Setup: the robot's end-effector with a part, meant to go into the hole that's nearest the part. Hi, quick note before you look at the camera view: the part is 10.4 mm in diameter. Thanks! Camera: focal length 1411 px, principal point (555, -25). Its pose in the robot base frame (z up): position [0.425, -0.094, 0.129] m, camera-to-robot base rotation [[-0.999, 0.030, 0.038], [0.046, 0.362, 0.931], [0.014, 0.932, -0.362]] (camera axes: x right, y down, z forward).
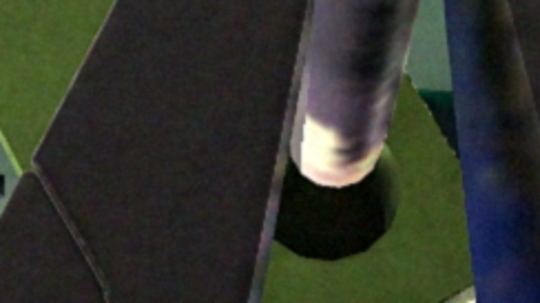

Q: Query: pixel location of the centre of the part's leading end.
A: (335, 147)
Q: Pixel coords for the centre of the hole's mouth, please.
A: (329, 188)
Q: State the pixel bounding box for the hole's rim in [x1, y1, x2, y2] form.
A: [255, 118, 401, 260]
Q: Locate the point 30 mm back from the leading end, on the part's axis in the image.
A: (355, 30)
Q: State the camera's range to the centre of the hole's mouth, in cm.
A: 16.0 cm
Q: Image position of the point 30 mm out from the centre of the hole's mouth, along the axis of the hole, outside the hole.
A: (343, 115)
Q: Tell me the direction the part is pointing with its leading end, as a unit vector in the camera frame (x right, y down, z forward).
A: [-0.19, 0.45, 0.87]
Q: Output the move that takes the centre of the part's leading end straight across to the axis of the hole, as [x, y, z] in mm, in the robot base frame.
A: [0.2, 0.0, 2.6]
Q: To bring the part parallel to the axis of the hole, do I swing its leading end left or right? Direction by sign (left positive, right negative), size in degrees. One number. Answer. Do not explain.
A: 0
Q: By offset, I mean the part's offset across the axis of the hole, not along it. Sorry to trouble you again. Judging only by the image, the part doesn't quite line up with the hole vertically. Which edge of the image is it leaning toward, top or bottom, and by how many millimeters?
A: Top, 2.6 mm
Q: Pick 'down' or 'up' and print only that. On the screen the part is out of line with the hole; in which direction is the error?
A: up
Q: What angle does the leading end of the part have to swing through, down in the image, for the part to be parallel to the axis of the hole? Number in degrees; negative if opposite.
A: -6
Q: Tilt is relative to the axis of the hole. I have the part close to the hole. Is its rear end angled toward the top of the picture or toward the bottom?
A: Top
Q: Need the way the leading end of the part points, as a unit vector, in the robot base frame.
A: [0.24, 0.97, 0.10]
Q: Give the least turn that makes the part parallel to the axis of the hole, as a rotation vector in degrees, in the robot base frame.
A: [-6, 1, 0]
